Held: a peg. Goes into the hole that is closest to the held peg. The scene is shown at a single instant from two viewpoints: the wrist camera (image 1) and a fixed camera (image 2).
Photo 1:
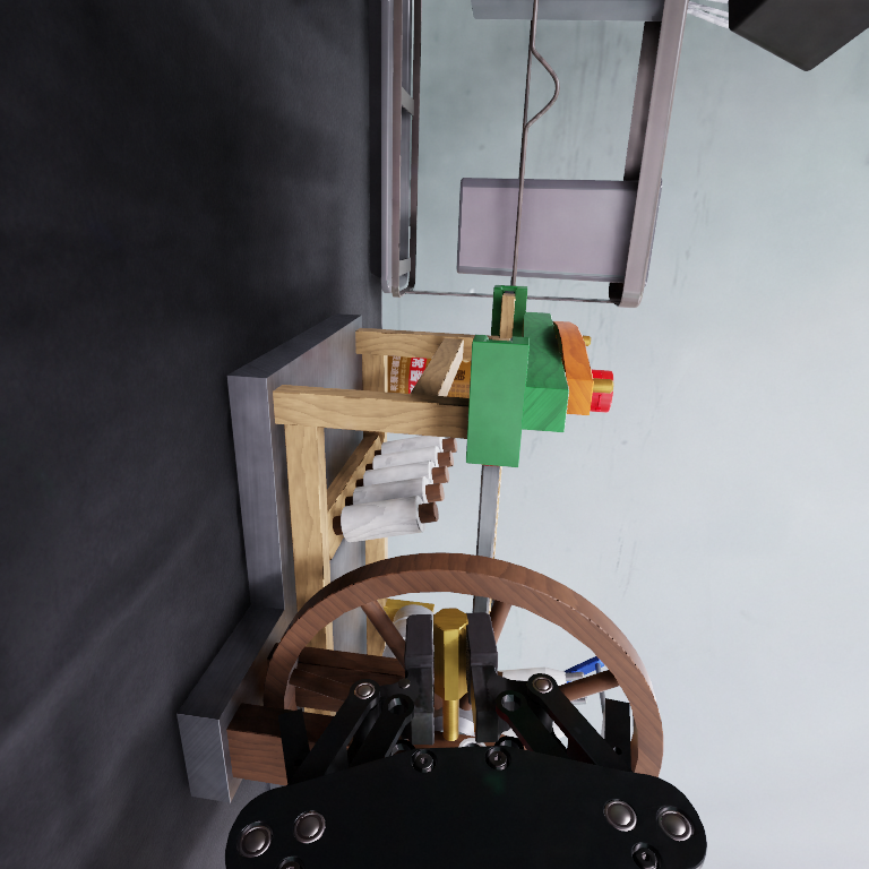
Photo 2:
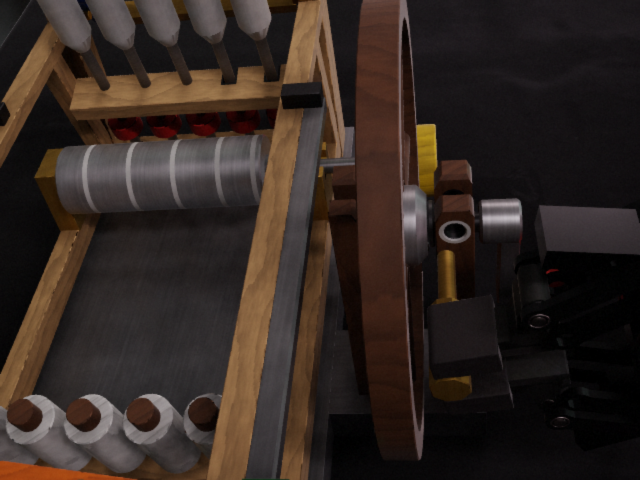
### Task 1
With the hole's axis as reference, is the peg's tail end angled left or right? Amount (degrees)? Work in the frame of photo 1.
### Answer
Left, 1°

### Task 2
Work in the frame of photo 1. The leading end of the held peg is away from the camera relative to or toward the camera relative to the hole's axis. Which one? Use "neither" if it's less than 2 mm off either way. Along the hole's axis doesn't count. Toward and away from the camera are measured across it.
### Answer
Away

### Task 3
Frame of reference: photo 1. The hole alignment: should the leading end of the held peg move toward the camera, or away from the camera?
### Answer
Toward

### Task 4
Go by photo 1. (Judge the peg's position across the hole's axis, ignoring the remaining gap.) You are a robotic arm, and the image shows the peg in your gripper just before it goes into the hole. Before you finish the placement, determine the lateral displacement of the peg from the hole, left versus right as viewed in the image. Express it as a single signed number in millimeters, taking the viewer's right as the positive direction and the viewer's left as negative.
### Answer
-7.0 mm

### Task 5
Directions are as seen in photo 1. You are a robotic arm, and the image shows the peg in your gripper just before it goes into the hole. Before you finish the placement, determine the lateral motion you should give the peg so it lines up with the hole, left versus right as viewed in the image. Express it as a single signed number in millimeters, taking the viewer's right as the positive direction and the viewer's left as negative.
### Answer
+7.0 mm
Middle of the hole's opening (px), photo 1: [472, 750]
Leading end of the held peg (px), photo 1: [450, 736]
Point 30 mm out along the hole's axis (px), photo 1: [475, 675]
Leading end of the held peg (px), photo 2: [445, 253]
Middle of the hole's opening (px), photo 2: [454, 231]
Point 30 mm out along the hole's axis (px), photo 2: [458, 315]
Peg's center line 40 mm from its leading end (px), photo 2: [449, 370]
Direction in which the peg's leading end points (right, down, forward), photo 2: [0.08, -0.74, 0.67]
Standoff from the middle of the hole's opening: 1.6 mm
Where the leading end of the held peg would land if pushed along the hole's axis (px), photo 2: [445, 249]
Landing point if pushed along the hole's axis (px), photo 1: [450, 740]
